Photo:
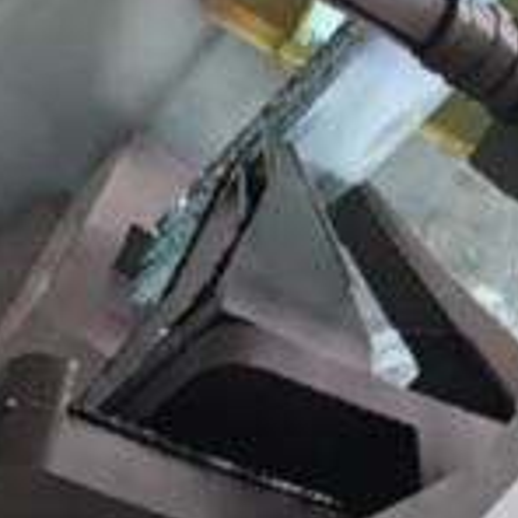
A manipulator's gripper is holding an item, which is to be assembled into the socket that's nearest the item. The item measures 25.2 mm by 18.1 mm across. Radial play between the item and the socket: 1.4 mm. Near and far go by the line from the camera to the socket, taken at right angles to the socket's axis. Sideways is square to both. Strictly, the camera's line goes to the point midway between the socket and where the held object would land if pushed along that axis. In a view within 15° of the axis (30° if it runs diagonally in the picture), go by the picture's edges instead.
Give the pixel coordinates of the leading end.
(172,280)
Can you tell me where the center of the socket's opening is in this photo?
(152,284)
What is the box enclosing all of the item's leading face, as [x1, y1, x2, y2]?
[128, 223, 209, 338]
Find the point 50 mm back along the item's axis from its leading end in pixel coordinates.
(301,147)
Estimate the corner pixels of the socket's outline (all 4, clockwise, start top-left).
(133,221), (204,269), (173,350), (95,299)
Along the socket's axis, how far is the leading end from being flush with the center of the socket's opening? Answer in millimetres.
7.2 mm
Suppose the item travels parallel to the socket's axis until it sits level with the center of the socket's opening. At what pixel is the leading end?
(155,296)
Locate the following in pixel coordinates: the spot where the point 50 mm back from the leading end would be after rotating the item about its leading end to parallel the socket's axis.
(307,147)
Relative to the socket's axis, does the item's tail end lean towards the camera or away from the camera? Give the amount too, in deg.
Towards, 1.4 degrees
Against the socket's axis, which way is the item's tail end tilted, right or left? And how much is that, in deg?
Left, 0.9 degrees
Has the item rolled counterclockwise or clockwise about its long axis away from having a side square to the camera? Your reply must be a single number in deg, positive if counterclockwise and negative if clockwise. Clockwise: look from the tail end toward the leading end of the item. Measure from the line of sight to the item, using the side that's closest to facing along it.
18.3
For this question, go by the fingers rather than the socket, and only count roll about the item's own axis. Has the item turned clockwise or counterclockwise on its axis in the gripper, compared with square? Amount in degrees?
Clockwise, 8.0 degrees
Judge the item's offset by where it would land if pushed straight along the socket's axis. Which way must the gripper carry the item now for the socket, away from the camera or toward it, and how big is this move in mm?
Away from the camera, 2.1 mm.
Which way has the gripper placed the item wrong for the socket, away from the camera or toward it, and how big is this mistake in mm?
Toward the camera, 2.1 mm.
